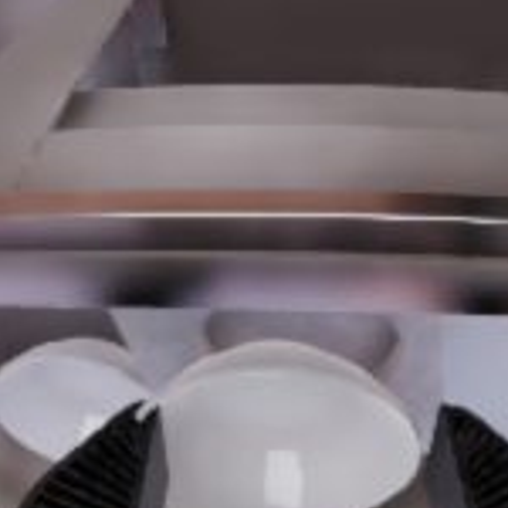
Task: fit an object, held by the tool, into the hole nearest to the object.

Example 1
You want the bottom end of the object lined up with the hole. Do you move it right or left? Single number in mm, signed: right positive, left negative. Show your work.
Leading end at [275, 384], hole at [299, 356]
Gap along the axis ≈ 14.3 mm
Pushed straight in, it lands at [279, 342]
Its miss has a component of 21.0 px left
Scale that way ≈ 3.65 px/mm
Offset = 21.0 / 3.65 = 5.8 mm
Answer: 5.8
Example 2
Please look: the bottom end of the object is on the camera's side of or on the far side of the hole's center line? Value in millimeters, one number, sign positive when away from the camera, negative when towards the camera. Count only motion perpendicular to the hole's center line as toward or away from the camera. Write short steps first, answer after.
Leading end at [275, 384], hole at [299, 356]
Gap along the axis ≈ 14.3 mm
Pushed straight in, it lands at [279, 342]
Its miss has a component of 13.0 px towards the camera
Scale that way ≈ 2.35 px/mm
Offset = 13.0 / 2.35 = 5.5 mm
Answer: -5.5
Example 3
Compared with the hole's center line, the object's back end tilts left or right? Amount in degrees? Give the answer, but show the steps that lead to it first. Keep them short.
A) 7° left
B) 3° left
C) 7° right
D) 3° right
Leading end at [275, 384]
20 mm back along its center line: [274, 450]
If it were straight, that would be at [269, 450]
The difference has a component of 4.7 px right
At about 4.14 px/mm, that's 4.7 / 4.14 = 1.1 mm
Its back end leans asin(1.1 / 20) = 3° that way, so its leading end points left
Answer: D
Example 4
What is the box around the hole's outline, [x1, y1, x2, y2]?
[196, 283, 402, 416]
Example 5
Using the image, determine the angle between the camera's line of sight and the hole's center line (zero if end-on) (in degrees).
50
